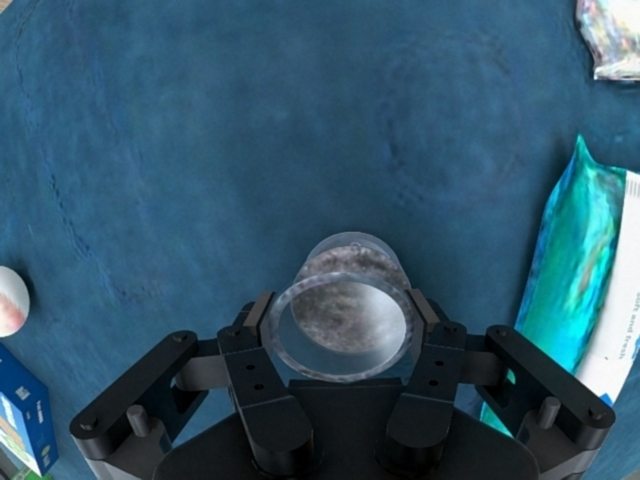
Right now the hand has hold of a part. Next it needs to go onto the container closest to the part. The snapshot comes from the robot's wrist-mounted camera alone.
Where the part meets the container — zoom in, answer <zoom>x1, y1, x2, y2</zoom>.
<zoom>240, 190, 460, 410</zoom>
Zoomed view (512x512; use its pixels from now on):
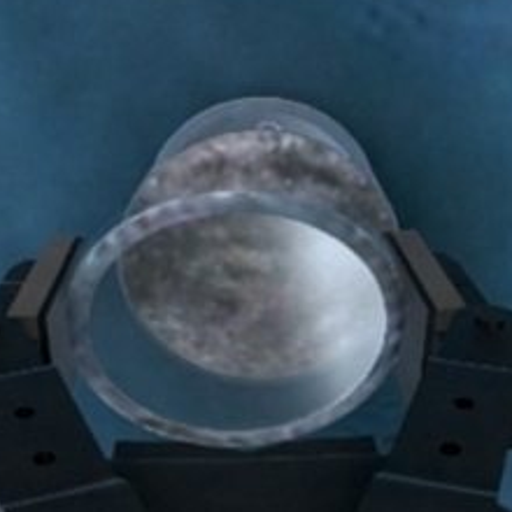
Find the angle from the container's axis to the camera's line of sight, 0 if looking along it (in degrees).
27
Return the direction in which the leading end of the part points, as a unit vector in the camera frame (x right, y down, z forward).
[0.04, -0.44, 0.90]
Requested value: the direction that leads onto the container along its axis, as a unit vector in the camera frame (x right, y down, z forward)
[0.11, -0.27, 0.96]
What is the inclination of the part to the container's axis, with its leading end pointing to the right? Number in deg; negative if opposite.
-4
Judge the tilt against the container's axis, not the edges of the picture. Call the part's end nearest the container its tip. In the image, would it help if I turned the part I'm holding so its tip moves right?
Yes
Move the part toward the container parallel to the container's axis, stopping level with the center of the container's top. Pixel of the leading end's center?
(240,268)
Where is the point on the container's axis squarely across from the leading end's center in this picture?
(256,311)
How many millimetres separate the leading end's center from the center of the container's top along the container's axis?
19.4 mm
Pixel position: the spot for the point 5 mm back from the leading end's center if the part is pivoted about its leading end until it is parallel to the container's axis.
(234,330)
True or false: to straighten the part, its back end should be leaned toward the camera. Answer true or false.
true
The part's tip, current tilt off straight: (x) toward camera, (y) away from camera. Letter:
x
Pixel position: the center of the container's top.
(259,264)
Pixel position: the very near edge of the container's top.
(268,126)
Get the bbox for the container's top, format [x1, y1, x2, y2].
[117, 126, 402, 382]
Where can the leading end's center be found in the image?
(235,315)
